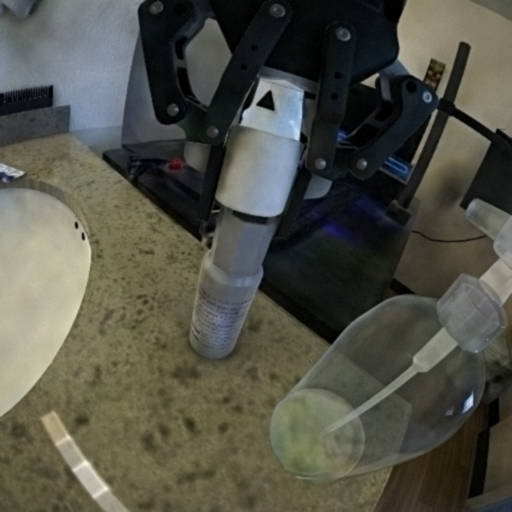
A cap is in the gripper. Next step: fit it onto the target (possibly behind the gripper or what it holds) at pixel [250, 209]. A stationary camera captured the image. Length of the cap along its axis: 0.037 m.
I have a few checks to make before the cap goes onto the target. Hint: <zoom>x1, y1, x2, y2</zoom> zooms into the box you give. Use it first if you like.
<zoom>180, 120, 330, 270</zoom>
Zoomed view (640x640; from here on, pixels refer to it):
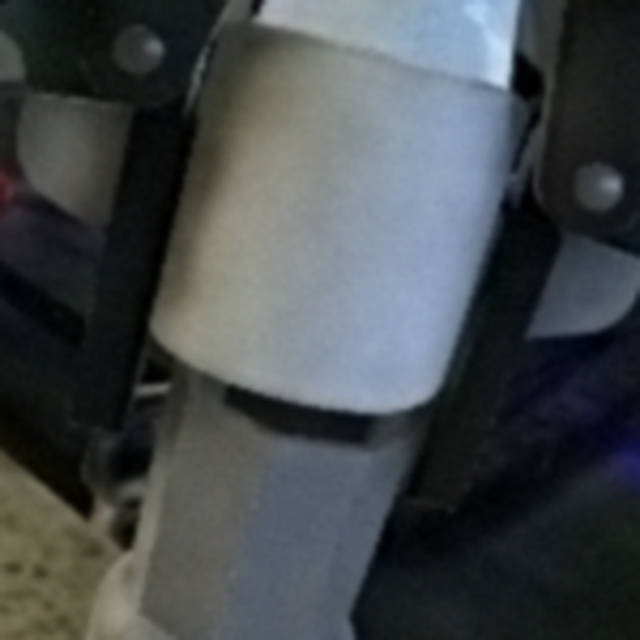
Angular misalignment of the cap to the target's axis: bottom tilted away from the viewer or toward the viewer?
toward
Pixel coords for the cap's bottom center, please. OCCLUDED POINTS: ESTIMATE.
(289, 355)
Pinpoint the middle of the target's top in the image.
(300, 382)
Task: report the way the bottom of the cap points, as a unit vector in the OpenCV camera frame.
[-0.26, 0.84, 0.48]
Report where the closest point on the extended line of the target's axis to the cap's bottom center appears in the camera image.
(306, 361)
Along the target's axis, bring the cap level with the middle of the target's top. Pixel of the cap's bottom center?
(283, 376)
